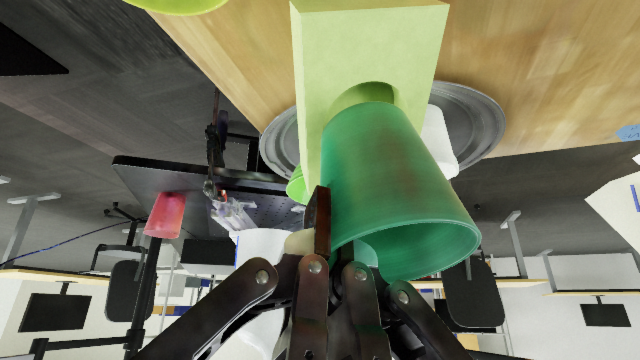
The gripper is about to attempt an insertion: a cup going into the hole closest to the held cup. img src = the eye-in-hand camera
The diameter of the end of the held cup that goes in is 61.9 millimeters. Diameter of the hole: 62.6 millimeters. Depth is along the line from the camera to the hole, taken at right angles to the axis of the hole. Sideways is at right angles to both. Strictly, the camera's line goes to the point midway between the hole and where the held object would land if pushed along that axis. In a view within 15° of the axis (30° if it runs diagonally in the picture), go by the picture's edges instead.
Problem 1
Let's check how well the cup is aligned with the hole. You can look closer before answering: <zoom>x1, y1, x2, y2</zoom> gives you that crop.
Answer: <zoom>240, 0, 600, 360</zoom>
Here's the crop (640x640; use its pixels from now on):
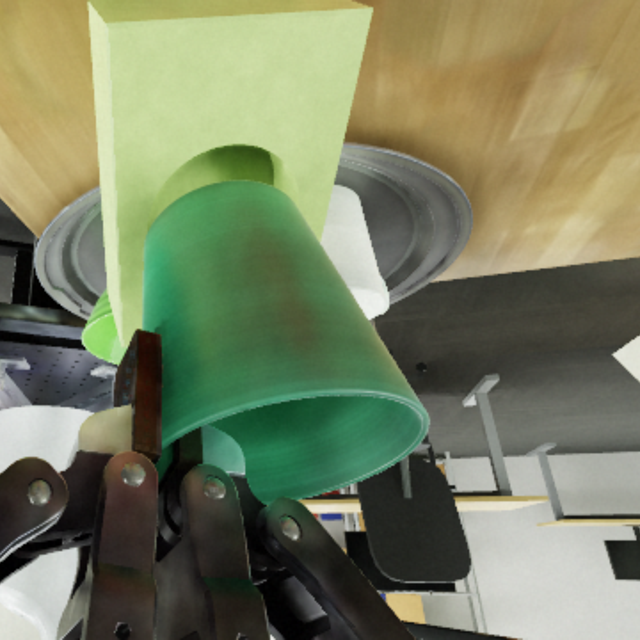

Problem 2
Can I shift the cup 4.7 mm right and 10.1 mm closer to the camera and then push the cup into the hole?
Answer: Not yet. That move goes the wrong way. Tilt the cup's back end 12° right and 9° closer to the camera, pivoting on its leading end. Move the cup 4.7 mm right and 10.1 mm farther from the camera. Then guide it straight in.

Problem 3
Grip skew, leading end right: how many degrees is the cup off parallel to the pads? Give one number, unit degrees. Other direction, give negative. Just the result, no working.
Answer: -9
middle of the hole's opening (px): (224, 221)
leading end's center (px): (221, 240)
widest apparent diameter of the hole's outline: 162 px
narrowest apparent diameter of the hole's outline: 130 px
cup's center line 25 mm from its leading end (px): (235, 294)
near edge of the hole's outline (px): (186, 161)
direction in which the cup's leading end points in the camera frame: [-0.11, -0.80, 0.59]
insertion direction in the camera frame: [-0.20, -0.62, 0.76]
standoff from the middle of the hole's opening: 22.8 mm
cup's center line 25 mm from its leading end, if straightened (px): (245, 279)
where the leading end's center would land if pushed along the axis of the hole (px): (202, 210)
